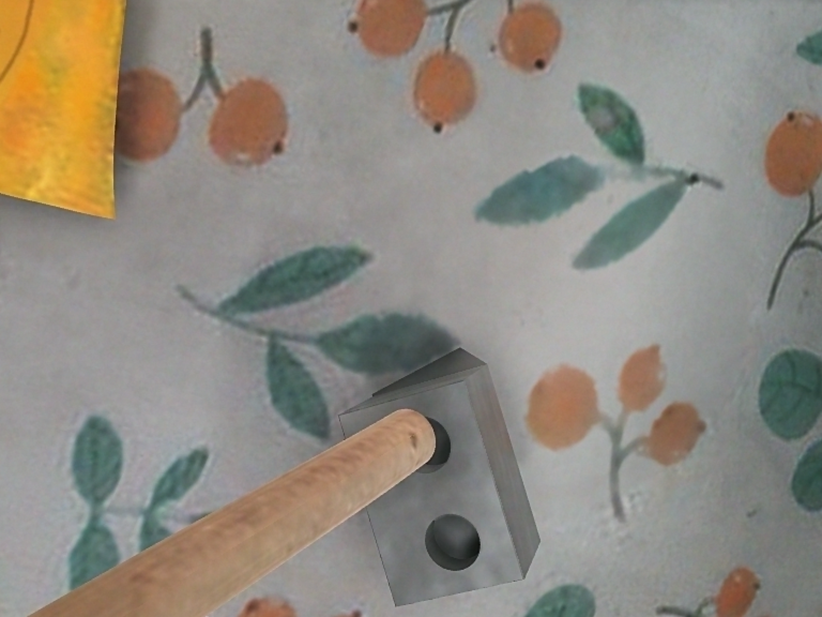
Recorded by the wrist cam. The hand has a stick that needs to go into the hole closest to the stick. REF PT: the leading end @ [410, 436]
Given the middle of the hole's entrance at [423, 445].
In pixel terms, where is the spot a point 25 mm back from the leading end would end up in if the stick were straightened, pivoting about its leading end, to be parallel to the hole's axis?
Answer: [382, 458]
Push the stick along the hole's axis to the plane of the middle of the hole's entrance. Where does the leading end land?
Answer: [427, 424]
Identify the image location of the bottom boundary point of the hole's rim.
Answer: [423, 473]
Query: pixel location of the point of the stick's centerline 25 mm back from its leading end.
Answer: [362, 467]
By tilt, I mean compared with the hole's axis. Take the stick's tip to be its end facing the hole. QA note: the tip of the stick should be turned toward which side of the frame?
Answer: Left
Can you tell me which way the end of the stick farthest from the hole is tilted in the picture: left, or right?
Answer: Left
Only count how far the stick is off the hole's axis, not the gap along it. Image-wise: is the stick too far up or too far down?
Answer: Too far up
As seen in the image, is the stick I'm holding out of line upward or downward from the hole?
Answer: upward
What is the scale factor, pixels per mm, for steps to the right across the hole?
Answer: 3.6
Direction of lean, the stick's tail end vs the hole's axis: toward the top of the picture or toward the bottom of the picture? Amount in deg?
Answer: 6° down
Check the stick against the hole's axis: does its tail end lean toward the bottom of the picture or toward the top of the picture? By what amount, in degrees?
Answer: 6° down
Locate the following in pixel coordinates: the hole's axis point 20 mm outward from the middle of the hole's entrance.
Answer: [403, 461]
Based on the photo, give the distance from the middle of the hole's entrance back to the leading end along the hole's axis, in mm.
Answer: 17.8
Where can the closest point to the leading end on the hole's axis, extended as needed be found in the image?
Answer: [406, 459]
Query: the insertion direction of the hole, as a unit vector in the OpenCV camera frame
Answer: [0.26, -0.07, 0.96]
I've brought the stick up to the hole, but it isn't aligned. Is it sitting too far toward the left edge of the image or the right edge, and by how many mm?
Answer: The right edge, 1.2 mm
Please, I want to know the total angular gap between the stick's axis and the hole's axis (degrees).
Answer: 13
